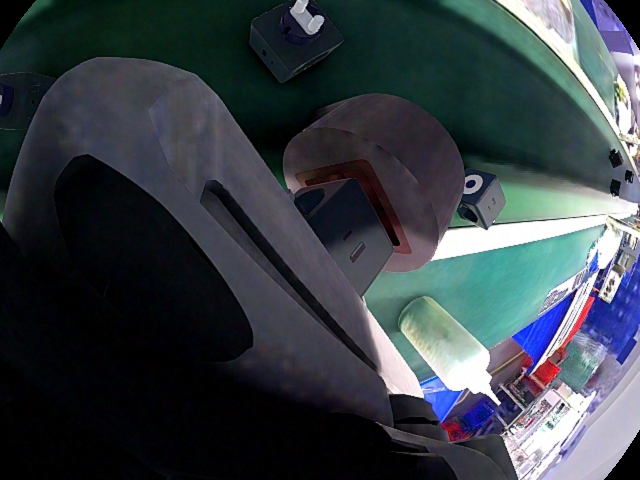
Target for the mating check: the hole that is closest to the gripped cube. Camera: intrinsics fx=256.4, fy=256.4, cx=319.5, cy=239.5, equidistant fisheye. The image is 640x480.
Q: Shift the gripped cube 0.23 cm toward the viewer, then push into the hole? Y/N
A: Yes. It's already straight, so go ahead.
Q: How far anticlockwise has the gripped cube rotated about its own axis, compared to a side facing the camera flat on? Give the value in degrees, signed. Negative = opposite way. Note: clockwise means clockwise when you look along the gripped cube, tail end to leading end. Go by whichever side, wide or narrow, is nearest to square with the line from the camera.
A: -30
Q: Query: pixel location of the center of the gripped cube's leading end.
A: [347, 215]
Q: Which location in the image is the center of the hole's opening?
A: [350, 211]
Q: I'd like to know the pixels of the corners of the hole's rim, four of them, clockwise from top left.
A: [303, 180], [364, 170], [402, 246], [341, 239]
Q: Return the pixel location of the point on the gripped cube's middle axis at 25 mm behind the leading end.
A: [325, 240]
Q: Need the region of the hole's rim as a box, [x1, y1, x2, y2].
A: [303, 170, 402, 246]
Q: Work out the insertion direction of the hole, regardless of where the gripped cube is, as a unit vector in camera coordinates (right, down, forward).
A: [0.61, -0.69, 0.40]
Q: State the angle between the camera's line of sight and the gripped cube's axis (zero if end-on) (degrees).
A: 57°
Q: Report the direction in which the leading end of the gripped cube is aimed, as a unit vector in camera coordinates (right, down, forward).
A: [0.61, -0.67, 0.41]
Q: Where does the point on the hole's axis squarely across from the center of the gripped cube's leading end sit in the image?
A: [348, 213]
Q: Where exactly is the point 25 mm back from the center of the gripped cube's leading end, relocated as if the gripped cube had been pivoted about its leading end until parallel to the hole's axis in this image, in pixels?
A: [325, 241]
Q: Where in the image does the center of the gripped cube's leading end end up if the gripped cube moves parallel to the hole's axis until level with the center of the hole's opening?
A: [349, 213]
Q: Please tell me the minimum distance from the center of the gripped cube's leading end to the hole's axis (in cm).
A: 0.24 cm
